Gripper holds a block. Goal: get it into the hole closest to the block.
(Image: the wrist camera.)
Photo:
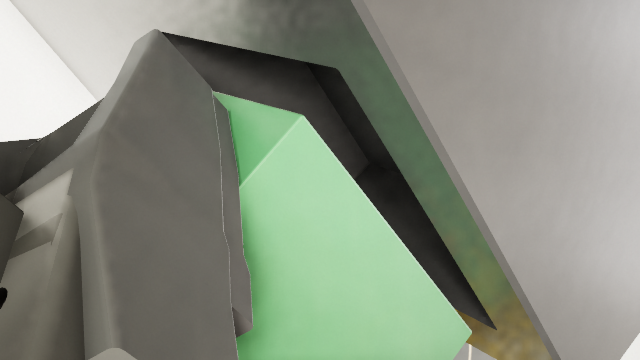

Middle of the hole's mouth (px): [316, 173]
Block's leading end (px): [299, 196]
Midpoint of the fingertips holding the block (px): [241, 245]
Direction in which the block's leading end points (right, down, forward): [0.62, -0.74, 0.26]
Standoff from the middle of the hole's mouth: 0.33 cm
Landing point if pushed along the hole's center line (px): [317, 177]
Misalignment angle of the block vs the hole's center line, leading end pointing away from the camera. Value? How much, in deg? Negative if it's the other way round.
-1
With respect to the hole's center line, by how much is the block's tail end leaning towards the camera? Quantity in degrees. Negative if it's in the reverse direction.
-1
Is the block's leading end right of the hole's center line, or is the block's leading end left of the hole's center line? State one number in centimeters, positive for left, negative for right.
-0.04
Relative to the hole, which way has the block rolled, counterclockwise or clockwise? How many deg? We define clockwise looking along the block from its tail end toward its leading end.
1° counterclockwise
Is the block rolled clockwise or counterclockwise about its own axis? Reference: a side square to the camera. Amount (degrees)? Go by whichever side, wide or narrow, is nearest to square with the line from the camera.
35° clockwise
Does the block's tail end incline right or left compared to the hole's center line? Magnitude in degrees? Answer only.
3° right
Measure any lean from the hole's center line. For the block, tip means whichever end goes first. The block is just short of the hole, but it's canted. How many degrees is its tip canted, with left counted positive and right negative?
+3°
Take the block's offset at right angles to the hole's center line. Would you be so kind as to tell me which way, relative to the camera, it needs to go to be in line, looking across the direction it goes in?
Toward the camera
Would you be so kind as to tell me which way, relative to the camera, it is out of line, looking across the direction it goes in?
Away from the camera
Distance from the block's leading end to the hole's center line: 0.11 cm
